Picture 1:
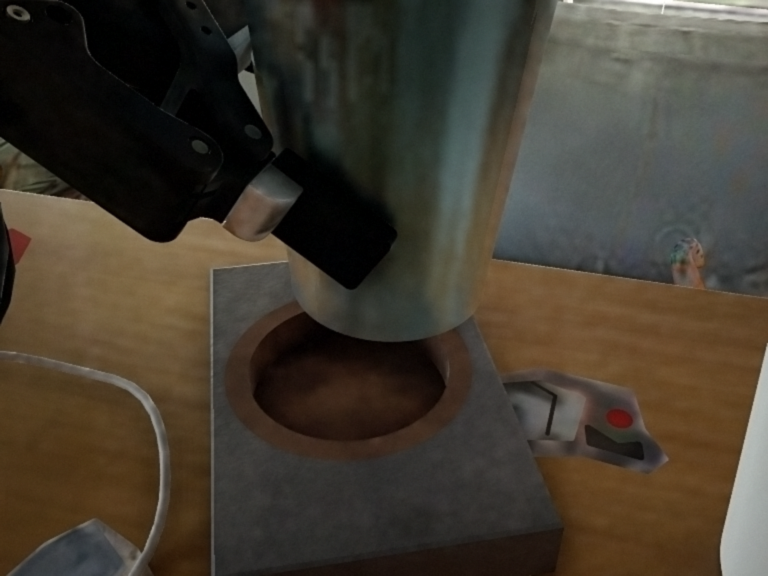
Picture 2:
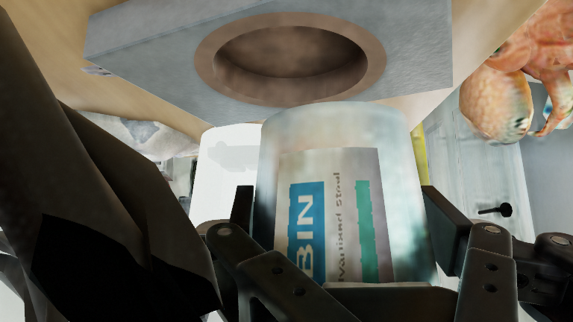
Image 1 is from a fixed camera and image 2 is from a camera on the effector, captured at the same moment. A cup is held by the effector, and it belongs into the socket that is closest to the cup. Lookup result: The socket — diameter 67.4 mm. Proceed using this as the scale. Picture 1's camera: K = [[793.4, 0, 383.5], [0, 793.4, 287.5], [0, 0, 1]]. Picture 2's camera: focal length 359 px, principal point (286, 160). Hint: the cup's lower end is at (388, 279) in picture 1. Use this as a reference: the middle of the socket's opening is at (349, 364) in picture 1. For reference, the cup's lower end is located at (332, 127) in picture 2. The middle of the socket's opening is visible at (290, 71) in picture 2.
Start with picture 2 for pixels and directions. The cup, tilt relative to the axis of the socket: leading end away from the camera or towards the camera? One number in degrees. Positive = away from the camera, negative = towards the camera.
-2
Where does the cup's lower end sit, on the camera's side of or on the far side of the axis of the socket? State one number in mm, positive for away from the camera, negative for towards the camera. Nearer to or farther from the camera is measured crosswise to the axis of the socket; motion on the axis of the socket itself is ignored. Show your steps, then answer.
Picture 2: leading end at (332, 127), socket at (290, 71)
Picture 1: leading end at (388, 279), socket at (349, 364)
Let g be the gap along the axis, d the offset away from picture 2's camera, and s the offset to the right in picture 2
s ≈ 18.6 mm
In picture 2 it looks 24.6 mm out along the axis: 0.88 g + 0.47 d - 0.03 s = 24.6
In picture 1 it looks 14.3 mm across the axis (right is positive): 0.97 d + 0.24 s = 14.3
Solving: g = 23.2 mm, d = 10.1 mm
Answer: 10.1
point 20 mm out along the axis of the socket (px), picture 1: (347, 318)
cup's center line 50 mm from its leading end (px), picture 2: (337, 240)
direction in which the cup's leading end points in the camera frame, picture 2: [-0.01, -0.98, 0.22]
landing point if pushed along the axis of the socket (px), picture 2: (331, 81)
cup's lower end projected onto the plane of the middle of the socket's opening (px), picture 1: (389, 332)
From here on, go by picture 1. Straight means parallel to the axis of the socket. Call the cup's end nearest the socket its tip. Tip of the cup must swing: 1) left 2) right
2
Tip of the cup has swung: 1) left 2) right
1
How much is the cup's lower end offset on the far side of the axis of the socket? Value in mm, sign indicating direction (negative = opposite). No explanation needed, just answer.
16.1
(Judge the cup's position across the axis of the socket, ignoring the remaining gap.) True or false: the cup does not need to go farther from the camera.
True
